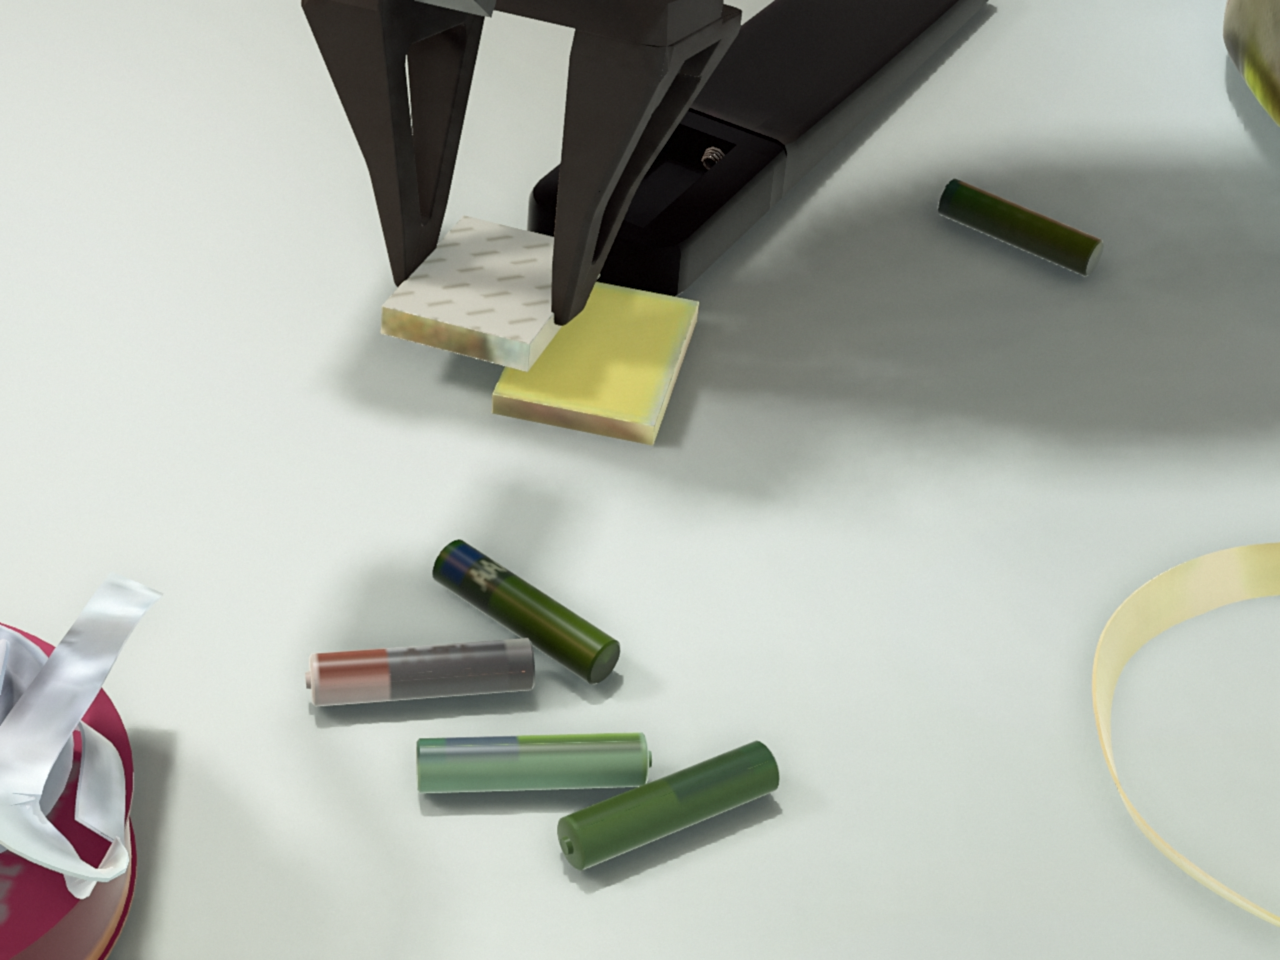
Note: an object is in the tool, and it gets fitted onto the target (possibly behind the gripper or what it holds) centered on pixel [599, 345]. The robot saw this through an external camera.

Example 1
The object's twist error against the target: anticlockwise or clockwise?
The twist error is clockwise.

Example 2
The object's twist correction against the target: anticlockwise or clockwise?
The twist correction is anticlockwise.

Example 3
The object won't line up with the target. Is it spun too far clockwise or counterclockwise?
It's spun 6° too far clockwise.

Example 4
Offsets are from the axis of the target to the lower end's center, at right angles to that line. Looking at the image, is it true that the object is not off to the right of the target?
Yes

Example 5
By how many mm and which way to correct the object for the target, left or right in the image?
25.4 mm right

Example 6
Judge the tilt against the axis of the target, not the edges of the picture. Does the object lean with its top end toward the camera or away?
away

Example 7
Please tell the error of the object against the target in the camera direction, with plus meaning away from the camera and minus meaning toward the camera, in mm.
+8.8 mm

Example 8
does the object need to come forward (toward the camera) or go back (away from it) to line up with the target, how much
forward, 8.8 mm

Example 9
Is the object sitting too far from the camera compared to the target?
Yes
